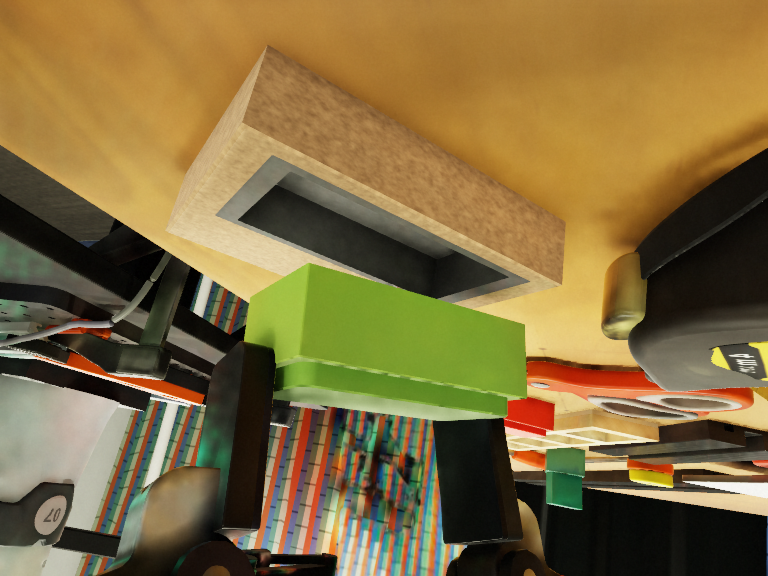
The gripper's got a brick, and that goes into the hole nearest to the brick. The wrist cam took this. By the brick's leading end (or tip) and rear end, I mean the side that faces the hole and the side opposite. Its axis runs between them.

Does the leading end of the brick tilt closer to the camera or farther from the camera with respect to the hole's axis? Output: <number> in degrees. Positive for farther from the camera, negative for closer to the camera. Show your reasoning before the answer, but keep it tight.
If it were straight, the brick would be seen about 71° from end-on
It's seen about 73° from end-on
Its rear end leans 73 - 71 = 2° farther from the camera, so its leading end points closer to the camera
=> -2

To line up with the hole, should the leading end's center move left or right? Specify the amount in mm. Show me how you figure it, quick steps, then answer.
Leading end at [391, 310], hole at [375, 249]
Gap along the axis ≈ 16.1 mm
Pushed straight in, it lands at [401, 254]
Its miss has a component of 27.0 px right
Scale that way ≈ 3.76 px/mm
Offset = 27.0 / 3.76 = 7.2 mm
=> 7.2 mm left

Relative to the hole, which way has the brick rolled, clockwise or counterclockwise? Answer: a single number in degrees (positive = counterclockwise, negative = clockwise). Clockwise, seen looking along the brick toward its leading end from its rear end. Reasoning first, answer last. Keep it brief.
Across its leading end, its midline runs from [275, 280] to [482, 334]
Matched to the hole, that would run from [274, 281] to [483, 334]
So it's rolled about 1° clockwise
=> -1
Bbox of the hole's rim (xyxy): [237, 170, 509, 300]
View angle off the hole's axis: 65°
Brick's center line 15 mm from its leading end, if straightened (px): [381, 368]
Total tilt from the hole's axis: 7°
